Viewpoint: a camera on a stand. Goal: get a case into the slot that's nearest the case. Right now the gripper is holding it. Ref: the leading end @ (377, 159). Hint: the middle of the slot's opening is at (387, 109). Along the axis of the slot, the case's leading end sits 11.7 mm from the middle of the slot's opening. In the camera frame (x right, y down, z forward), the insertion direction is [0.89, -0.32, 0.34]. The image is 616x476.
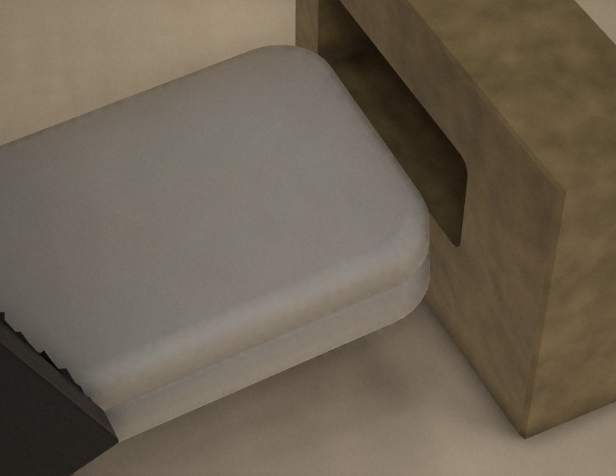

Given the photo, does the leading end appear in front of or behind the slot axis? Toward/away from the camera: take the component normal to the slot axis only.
In front
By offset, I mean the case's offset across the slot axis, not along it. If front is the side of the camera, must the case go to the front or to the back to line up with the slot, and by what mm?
To the back, 17.1 mm.
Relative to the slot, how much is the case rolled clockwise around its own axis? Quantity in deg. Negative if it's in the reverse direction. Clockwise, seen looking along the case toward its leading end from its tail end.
2
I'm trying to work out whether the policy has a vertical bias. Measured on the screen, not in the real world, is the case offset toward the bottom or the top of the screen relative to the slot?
Bottom
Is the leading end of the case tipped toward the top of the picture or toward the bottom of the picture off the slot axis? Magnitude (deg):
Up, 3°
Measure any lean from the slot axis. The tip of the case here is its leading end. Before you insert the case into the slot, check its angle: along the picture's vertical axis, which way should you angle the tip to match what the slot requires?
Down
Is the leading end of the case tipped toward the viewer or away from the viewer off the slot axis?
Toward
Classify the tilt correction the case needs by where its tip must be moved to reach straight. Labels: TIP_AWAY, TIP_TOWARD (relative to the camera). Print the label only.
TIP_AWAY
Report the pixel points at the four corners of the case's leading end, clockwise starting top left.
(318, 41), (437, 209), (437, 280), (324, 115)
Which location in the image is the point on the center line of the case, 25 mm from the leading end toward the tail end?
(249, 211)
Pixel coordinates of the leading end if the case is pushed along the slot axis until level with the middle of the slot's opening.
(434, 139)
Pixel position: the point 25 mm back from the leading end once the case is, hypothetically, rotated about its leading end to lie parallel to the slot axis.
(249, 202)
